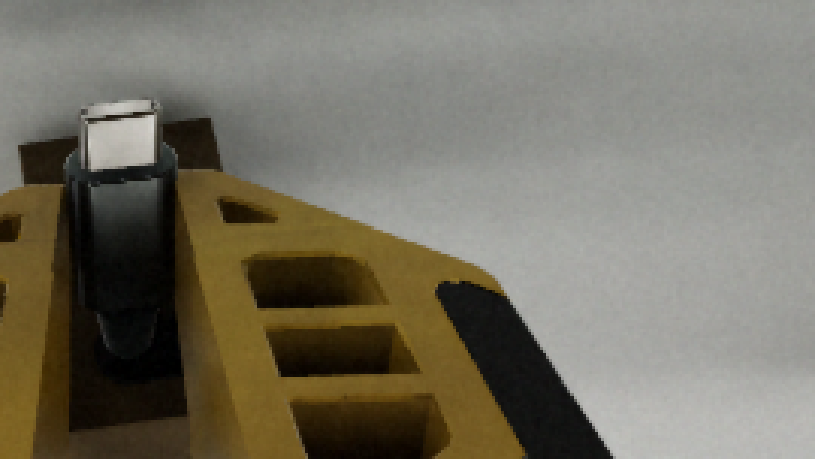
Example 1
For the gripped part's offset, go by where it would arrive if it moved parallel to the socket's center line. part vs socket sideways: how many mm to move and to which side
2.9 mm, right
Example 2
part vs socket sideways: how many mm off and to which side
2.9 mm, left
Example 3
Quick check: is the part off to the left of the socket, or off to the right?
It's off to the left.
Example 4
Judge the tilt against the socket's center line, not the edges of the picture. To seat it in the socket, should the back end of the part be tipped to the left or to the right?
left
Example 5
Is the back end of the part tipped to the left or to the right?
right
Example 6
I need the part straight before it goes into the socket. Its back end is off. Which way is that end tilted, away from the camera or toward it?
Away from the camera.
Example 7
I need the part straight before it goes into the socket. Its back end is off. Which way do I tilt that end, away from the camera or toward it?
Toward the camera.
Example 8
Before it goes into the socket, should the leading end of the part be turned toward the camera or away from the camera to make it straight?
away
